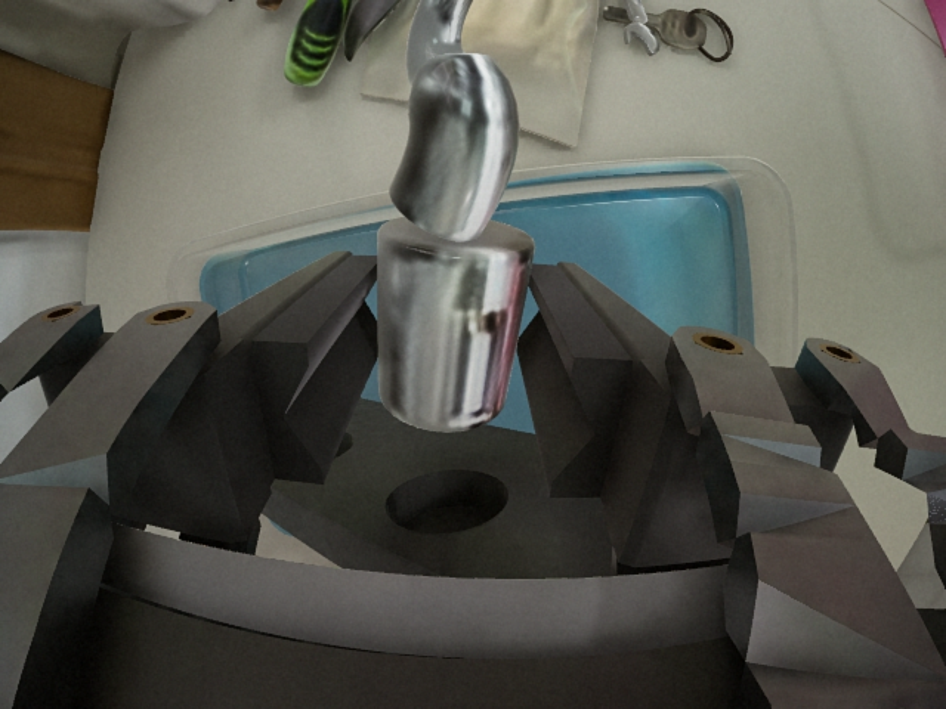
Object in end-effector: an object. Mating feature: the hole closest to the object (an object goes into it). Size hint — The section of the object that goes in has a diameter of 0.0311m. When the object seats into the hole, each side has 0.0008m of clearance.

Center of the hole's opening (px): (446, 498)
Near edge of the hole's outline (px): (450, 533)
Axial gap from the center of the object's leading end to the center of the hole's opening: 29.6 mm
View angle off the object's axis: 55 degrees
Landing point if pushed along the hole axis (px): (455, 497)

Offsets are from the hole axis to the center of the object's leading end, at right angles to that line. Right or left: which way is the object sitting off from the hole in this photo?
right
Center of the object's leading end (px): (442, 392)

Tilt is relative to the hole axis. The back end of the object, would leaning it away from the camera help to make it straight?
Yes

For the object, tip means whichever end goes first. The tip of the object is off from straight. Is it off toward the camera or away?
away
